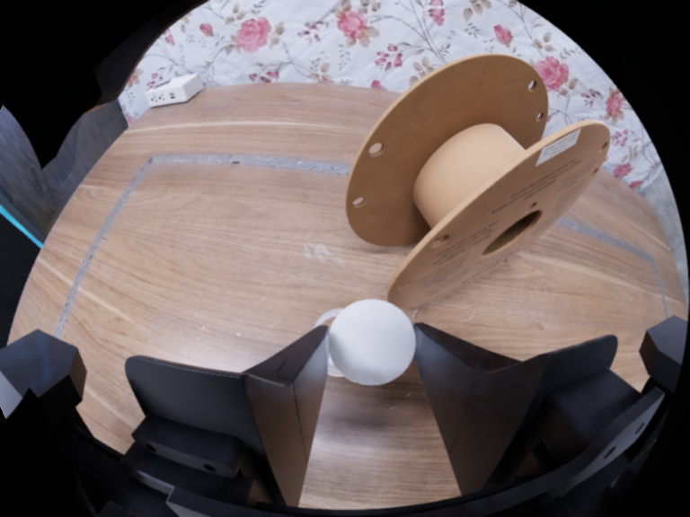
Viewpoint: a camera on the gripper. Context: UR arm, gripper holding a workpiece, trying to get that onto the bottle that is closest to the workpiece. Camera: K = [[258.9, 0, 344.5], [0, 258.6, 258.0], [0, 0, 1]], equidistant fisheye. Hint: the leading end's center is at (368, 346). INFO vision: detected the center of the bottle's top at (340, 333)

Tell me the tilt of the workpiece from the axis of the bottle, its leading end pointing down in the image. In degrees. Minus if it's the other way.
-2.4
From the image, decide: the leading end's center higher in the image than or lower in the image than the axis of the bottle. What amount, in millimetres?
11 mm lower
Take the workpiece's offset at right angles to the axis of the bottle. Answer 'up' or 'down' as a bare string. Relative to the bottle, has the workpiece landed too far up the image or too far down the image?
down
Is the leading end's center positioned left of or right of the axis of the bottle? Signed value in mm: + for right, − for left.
13
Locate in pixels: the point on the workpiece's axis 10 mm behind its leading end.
(370, 343)
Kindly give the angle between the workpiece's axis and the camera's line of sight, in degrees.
8.6
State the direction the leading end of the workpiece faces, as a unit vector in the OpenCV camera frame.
[-0.01, 0.44, 0.90]
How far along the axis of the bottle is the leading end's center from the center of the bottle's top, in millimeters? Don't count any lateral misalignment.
Hard to tell when looking along the axis: about 21 to 37 mm. A side view would settle it.
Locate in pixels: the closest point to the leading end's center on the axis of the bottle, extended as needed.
(340, 323)
